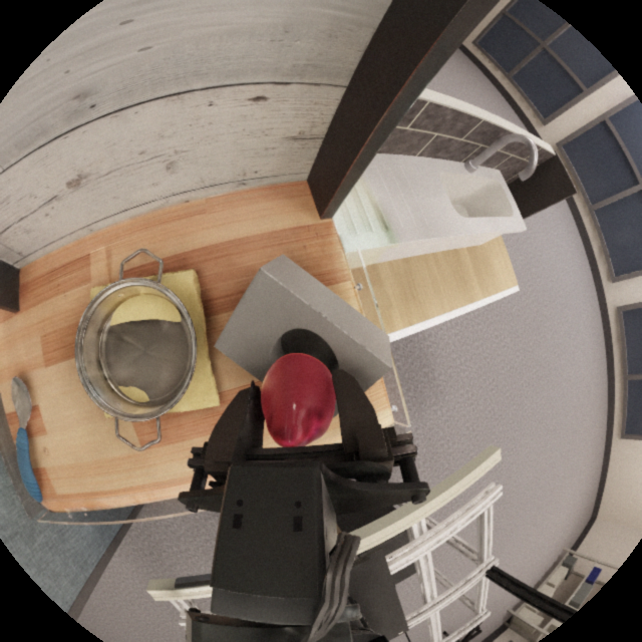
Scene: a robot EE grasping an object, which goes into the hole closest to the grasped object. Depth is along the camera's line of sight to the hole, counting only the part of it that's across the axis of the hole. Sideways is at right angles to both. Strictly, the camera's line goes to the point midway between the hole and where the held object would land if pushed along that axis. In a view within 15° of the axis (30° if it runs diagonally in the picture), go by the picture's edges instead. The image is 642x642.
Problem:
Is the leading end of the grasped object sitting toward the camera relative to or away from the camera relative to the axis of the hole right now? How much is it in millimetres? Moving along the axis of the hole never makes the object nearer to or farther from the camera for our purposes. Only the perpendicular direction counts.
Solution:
5.7 mm away
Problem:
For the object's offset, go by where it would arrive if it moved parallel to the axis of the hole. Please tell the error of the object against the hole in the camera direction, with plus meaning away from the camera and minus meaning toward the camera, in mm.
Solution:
+5.7 mm
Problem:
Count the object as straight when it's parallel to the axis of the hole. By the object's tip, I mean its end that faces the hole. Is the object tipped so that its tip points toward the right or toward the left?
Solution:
Its tip points toward the left.
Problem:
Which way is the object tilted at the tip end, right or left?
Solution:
Left
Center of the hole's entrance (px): [302, 363]
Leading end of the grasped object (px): [298, 383]
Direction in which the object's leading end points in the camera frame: [-0.03, -0.52, 0.86]
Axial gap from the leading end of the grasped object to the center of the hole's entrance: 10.8 mm
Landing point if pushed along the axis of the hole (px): [303, 372]
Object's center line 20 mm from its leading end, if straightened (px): [289, 406]
